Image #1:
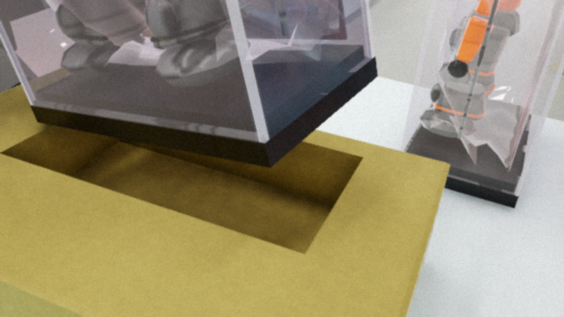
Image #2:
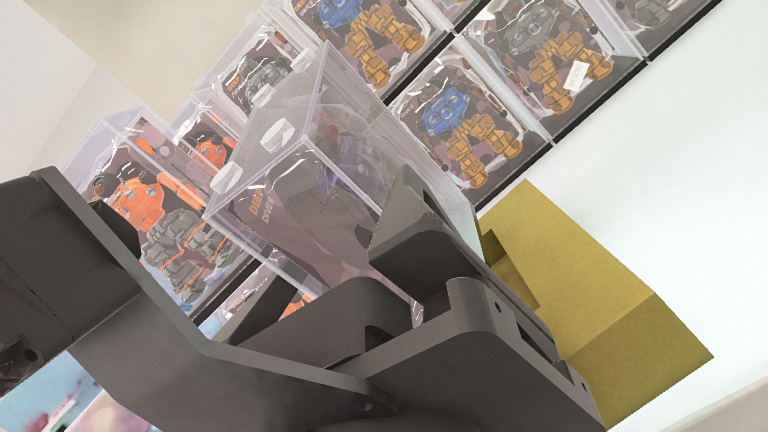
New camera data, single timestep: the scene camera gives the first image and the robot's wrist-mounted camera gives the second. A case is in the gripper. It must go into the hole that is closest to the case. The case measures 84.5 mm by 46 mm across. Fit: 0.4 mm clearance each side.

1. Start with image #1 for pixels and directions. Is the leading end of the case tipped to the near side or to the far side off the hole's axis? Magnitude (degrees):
Near side, 3.9 deg

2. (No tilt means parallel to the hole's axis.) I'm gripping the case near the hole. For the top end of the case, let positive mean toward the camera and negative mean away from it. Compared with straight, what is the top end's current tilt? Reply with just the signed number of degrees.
-3.9

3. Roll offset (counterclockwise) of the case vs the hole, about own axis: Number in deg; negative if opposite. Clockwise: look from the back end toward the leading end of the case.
-12.4

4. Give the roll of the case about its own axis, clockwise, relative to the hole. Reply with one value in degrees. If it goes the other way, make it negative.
12.4

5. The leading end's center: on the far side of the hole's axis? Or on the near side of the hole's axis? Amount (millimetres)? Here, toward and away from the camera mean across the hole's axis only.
Far side, 5.4 mm

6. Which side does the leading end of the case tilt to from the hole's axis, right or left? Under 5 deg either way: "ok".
Right
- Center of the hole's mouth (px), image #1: (189, 155)
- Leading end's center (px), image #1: (196, 100)
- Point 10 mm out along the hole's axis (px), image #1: (188, 122)
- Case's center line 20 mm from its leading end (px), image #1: (175, 28)
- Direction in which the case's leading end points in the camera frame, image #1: [0.19, 0.86, 0.47]
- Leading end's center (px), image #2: (448, 282)
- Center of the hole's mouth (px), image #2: (475, 290)
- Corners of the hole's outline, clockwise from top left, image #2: (431, 280), (491, 228), (540, 306), (453, 375)
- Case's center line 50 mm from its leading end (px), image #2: (384, 221)
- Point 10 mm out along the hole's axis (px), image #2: (461, 278)
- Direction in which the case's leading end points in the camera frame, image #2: [0.63, 0.60, 0.49]
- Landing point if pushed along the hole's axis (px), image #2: (467, 299)
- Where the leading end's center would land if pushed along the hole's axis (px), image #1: (196, 145)
